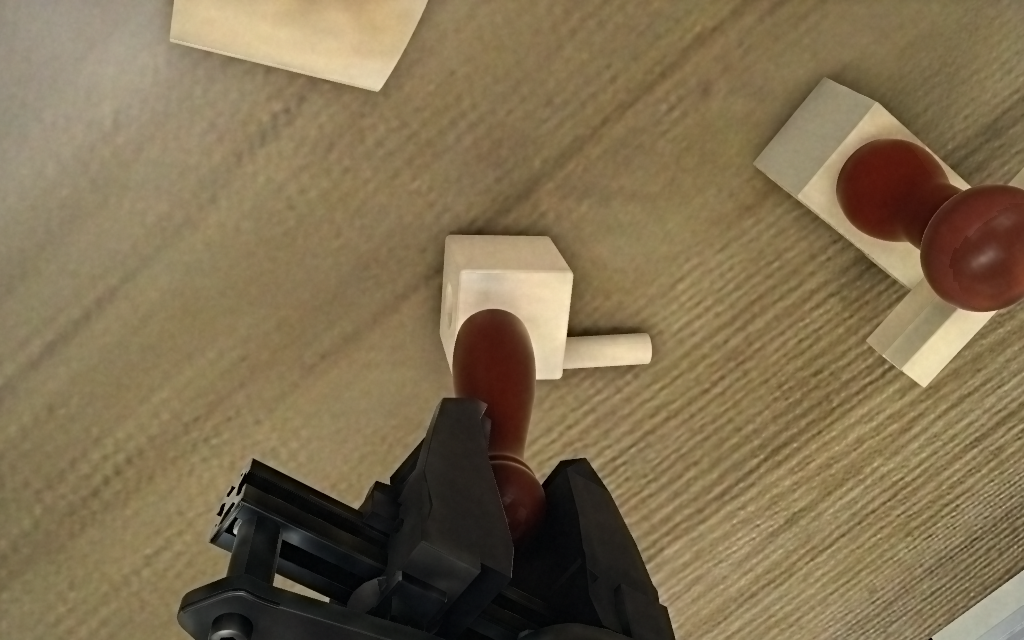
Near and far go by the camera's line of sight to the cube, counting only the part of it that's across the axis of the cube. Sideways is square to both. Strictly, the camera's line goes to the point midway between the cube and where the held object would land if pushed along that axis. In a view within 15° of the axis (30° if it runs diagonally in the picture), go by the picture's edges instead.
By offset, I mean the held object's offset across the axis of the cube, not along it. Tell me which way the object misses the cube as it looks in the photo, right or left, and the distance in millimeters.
Left, 6 millimeters
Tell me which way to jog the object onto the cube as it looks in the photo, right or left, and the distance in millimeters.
Right, 6 millimeters
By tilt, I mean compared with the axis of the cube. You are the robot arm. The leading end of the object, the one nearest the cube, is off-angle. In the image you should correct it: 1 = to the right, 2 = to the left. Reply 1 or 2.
2
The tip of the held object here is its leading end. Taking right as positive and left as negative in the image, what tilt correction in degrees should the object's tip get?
-10°
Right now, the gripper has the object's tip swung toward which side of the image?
Right
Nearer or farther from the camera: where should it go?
farther
